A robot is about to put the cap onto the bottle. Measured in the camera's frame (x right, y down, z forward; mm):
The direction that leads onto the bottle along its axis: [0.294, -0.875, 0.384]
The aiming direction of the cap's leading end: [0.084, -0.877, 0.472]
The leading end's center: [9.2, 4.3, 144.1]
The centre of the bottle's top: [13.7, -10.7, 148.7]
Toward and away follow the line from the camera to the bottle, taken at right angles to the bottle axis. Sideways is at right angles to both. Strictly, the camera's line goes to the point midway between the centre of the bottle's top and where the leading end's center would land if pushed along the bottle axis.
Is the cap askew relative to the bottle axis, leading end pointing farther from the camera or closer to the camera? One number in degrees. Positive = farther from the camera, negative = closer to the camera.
5
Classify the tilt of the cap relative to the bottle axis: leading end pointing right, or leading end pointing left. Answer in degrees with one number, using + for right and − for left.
-12
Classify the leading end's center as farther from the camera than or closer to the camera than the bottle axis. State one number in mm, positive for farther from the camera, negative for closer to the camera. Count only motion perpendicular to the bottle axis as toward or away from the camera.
1.8
